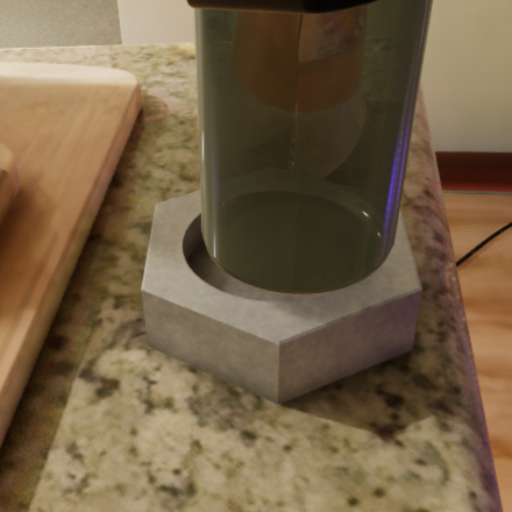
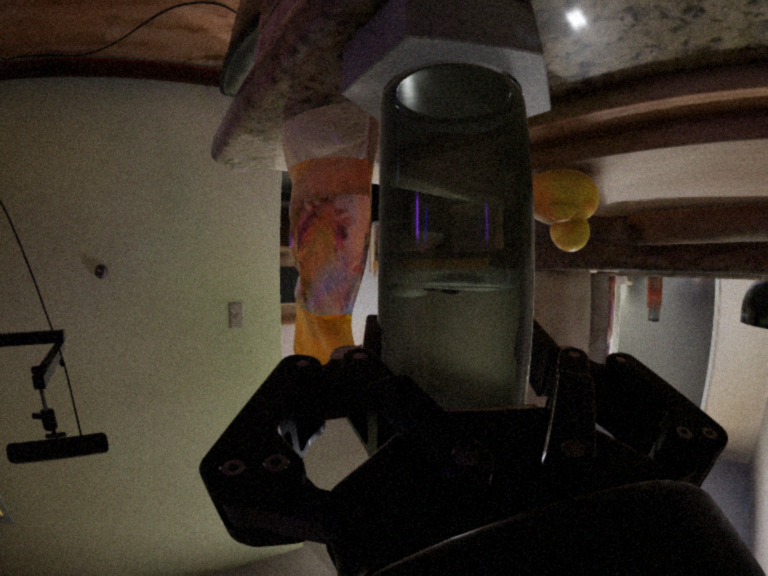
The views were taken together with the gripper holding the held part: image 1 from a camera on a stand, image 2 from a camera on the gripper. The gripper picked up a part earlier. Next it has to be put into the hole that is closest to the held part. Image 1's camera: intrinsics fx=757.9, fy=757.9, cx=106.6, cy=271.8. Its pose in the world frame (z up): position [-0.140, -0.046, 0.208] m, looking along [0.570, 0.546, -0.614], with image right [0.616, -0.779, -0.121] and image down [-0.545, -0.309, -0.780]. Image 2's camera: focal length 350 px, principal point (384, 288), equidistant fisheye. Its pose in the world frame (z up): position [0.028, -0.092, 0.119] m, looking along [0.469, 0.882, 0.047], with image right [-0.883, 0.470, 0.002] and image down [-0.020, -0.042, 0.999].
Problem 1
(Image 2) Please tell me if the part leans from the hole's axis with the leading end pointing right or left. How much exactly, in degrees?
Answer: Right, 1 degree
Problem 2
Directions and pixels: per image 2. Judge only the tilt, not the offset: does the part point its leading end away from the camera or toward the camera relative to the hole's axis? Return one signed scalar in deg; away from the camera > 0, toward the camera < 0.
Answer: 1
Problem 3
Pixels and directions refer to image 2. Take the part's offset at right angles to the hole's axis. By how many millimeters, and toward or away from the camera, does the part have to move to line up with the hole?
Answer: 10 mm away from the camera.
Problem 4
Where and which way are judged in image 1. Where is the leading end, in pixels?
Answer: (295, 244)
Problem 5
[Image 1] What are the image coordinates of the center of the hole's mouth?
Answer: (274, 241)
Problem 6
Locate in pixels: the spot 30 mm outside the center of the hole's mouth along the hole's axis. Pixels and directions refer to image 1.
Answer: (276, 174)
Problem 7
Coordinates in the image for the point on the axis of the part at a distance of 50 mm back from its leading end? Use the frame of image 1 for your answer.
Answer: (302, 123)
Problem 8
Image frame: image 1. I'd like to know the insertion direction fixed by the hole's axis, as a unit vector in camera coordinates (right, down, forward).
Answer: [0.12, 0.78, 0.61]
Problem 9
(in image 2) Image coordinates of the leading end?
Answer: (452, 94)
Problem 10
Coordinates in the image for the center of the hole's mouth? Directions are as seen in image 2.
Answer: (452, 97)
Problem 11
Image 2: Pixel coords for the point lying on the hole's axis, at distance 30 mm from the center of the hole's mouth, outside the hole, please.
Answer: (456, 150)
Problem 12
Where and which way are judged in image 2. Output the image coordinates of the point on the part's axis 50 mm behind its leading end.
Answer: (456, 192)
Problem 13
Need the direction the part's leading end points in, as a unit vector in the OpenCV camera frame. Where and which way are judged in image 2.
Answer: [0.01, -1.00, -0.04]
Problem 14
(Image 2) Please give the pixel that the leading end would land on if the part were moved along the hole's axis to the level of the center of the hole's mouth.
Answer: (451, 88)
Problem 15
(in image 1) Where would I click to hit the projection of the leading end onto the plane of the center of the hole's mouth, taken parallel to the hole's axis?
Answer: (294, 252)
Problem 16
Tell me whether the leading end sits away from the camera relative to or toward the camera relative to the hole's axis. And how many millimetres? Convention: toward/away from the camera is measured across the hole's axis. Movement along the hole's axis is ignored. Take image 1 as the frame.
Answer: Toward, 7 mm
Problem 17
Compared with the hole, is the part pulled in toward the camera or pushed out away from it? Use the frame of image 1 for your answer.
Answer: Pulled in
